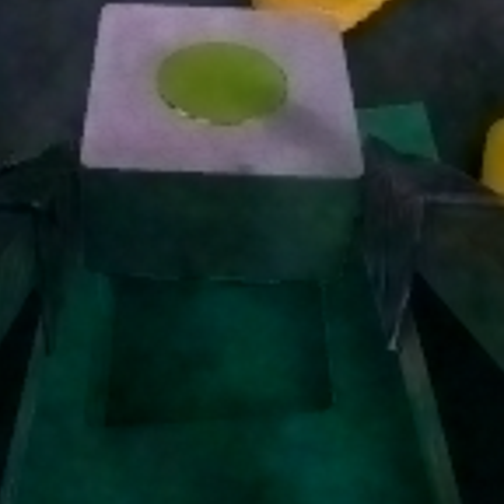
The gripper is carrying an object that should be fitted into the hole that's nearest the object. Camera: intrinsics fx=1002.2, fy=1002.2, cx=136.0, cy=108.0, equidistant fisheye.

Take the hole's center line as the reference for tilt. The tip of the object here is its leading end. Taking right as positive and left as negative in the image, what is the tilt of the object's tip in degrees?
-10°

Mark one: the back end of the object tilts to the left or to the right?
right

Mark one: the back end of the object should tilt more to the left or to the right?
left

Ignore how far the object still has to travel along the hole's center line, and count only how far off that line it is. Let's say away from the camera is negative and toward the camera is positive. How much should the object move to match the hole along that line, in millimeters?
+10.2 mm

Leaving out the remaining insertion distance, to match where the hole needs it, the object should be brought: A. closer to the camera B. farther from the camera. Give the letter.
A

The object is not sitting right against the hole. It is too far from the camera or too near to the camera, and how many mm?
Too far from the camera, by 10.2 mm.

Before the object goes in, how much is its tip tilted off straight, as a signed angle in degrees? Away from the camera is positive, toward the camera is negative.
+4°

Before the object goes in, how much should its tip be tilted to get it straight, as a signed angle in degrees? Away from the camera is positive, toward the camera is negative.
-4°

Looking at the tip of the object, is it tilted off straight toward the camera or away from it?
Away

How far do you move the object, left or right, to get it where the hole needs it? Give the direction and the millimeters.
4.6 mm left

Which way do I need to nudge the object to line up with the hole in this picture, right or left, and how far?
Left, 4.6 mm

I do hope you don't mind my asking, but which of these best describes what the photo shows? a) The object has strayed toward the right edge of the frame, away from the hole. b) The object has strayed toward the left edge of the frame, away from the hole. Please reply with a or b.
a
